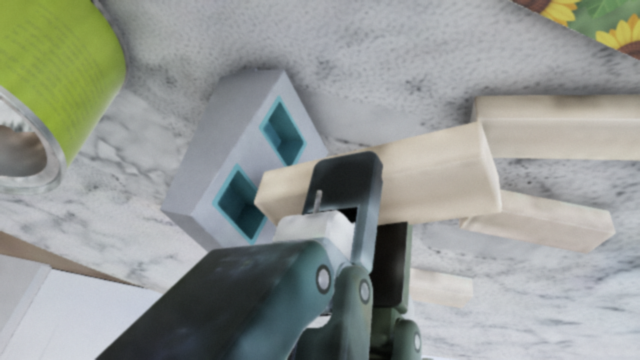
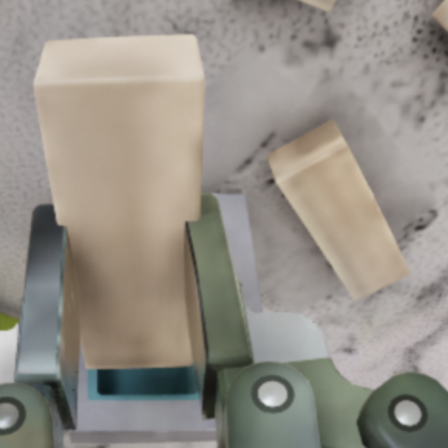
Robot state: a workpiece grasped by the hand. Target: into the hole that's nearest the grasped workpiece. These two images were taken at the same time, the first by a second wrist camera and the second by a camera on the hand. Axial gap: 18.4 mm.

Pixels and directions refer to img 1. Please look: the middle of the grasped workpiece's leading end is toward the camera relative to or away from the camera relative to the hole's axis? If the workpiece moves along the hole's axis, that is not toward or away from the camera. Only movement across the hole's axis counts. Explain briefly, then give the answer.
Img 1: leading end at (276, 207), hole at (244, 206)
Img 2: leading end at (138, 344), hole at (146, 365)
Let g be the gap along the axis, d the offset away from img 1's camera, and s the offset downward in img 1
s ≈ -1.5 mm
In img 1 it looks 11.5 mm out along the axis: 0.76 g + 0.65 d = 11.5
In img 2 it looks -3.6 mm across the axis (right is positive): 0.66 d + 0.75 s = -3.6
Solving: g = 18.3 mm, d = -3.8 mm
Answer: Toward

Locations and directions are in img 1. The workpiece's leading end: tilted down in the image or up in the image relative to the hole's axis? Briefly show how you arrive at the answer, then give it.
Leading end at (276, 207)
50 mm back along its center line: (406, 183)
If it were straight, that would be at (405, 228)
The difference has a component of 44.9 px up in the image
At about 3.2 px/mm, that's 44.9 / 3.2 = 14.0 mm
Its tail end leans asin(14.0 / 50) = 16° that way, so its leading end points down in the image
Answer: Down
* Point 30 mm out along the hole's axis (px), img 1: (307, 216)
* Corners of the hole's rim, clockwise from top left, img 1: (238, 169), (269, 208), (251, 240), (216, 204)
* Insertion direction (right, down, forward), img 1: [-0.85, -0.10, 0.52]
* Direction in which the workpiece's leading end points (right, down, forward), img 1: [-0.87, 0.18, 0.47]
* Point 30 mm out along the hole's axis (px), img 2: (161, 324)
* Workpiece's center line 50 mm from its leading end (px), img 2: (127, 183)
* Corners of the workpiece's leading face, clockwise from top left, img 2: (88, 321), (188, 317), (192, 367), (85, 370)
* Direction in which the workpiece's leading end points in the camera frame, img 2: [0.03, 0.74, 0.67]
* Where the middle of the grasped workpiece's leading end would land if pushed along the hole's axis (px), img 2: (132, 367)
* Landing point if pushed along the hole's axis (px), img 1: (239, 201)

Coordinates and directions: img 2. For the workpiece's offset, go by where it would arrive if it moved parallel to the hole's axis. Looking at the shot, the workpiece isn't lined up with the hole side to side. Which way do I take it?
Right

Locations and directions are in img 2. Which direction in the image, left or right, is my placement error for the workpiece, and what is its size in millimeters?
Left, 3.7 mm

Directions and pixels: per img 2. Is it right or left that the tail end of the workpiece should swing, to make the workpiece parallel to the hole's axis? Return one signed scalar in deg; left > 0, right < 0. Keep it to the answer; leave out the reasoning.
-11

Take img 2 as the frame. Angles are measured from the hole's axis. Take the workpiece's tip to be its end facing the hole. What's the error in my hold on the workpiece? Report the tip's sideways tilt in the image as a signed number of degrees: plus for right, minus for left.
11°
